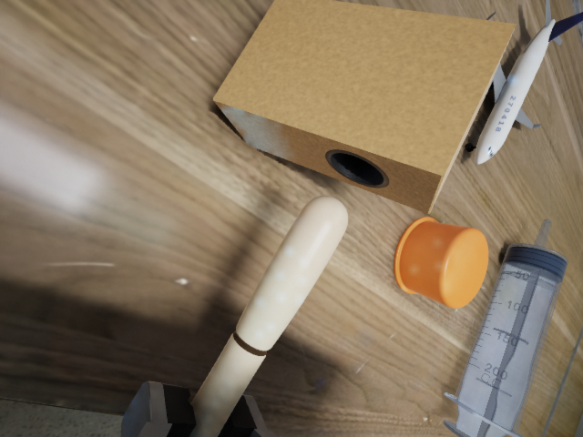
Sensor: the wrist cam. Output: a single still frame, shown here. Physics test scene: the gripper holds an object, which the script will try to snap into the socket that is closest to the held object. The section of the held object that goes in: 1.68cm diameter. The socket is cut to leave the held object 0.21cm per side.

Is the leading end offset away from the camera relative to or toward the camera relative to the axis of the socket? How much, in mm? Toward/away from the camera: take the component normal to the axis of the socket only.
Toward, 6 mm

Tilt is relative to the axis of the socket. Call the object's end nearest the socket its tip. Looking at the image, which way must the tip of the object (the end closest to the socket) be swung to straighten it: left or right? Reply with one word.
left

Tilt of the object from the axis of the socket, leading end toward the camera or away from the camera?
Toward

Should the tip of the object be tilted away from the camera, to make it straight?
Yes

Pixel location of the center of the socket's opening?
(356, 169)

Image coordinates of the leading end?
(336, 199)

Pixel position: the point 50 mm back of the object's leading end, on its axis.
(260, 326)

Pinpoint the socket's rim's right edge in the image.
(382, 183)

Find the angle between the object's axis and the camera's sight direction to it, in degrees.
83°

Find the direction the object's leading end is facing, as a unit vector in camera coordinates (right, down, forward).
[0.51, -0.86, -0.01]

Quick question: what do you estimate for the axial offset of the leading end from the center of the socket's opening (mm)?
15 mm

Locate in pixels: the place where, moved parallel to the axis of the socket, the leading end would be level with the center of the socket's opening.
(355, 162)

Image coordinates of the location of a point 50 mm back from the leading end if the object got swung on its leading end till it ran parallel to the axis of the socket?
(263, 336)
